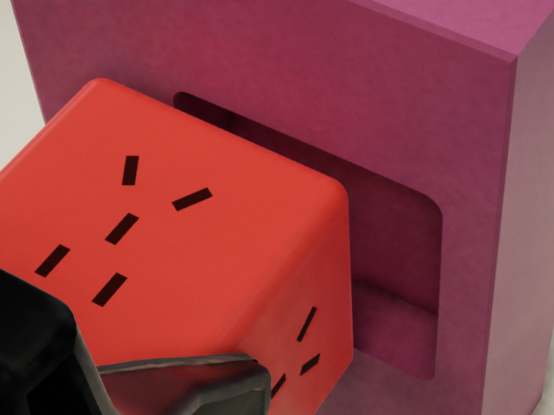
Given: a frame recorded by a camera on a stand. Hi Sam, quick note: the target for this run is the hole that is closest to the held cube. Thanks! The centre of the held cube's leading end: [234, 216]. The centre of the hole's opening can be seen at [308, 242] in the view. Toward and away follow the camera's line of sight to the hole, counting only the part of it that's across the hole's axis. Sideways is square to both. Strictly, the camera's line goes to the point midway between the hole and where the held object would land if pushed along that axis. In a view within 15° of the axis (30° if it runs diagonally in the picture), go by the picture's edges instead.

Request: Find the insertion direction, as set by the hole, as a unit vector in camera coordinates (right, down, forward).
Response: [0.52, -0.68, 0.52]
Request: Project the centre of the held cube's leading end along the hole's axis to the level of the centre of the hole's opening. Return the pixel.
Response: [246, 203]
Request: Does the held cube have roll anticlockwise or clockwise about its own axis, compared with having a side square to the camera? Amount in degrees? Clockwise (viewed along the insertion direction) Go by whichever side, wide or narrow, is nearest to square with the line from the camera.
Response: Anticlockwise, 28.1 degrees
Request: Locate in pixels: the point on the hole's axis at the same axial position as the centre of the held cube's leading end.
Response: [297, 256]
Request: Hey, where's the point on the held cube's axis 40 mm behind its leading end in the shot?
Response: [119, 355]
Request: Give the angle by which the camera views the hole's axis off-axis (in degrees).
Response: 58.5 degrees
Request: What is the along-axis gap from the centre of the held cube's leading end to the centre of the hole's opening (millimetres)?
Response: 4.3 mm
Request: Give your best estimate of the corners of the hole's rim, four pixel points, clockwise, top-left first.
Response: [170, 85], [444, 201], [434, 386], [202, 275]
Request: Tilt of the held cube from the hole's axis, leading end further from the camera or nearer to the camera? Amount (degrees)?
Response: Nearer, 1.1 degrees
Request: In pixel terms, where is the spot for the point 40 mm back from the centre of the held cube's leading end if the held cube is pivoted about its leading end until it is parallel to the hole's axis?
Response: [118, 352]
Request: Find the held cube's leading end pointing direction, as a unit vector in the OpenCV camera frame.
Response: [0.52, -0.69, 0.51]
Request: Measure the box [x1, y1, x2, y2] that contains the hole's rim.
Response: [170, 85, 444, 386]
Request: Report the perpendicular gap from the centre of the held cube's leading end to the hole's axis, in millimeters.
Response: 15.8 mm
